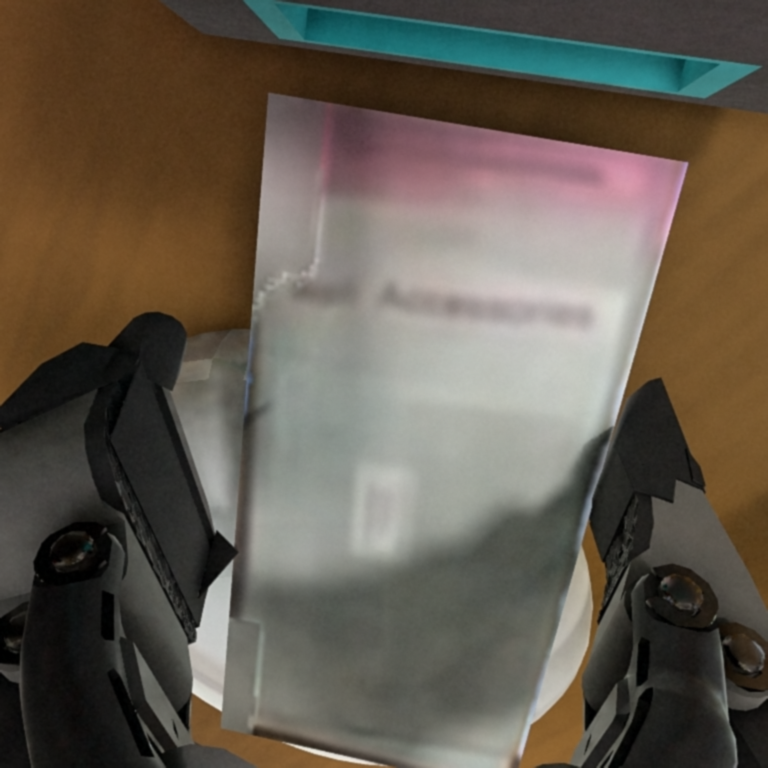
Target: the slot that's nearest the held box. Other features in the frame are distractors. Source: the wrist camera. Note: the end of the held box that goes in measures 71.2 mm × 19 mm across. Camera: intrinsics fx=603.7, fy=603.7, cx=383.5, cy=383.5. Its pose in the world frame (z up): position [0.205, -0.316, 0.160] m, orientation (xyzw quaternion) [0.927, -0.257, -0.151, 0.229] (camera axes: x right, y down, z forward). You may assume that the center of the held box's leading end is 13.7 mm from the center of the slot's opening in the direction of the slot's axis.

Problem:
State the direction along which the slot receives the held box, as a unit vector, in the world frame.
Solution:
[0.62, 0.73, -0.28]
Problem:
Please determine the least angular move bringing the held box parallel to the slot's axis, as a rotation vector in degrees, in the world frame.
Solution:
[-2, 2, 1]
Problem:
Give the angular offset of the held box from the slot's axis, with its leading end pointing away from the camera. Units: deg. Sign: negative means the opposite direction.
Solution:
-2
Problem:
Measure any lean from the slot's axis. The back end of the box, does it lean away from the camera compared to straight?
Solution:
Yes
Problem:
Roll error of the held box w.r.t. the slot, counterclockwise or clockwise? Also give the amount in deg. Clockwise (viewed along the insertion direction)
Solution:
1 deg clockwise
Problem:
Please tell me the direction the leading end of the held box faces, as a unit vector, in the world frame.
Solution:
[0.64, 0.73, -0.25]
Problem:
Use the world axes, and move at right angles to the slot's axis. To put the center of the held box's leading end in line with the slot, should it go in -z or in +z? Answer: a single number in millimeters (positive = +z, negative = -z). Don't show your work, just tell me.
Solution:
+0.2
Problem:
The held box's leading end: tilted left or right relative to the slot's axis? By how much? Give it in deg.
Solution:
1 deg right
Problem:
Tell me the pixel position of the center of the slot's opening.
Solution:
(488, 50)
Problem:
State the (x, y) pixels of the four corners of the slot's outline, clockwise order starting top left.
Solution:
(274, 3), (720, 63), (677, 92), (304, 39)
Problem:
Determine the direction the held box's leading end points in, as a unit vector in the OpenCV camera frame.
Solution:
[0.16, -0.94, -0.30]
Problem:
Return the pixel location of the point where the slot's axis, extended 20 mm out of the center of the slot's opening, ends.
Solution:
(466, 169)
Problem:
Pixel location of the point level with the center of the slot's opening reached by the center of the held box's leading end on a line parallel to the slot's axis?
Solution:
(487, 50)
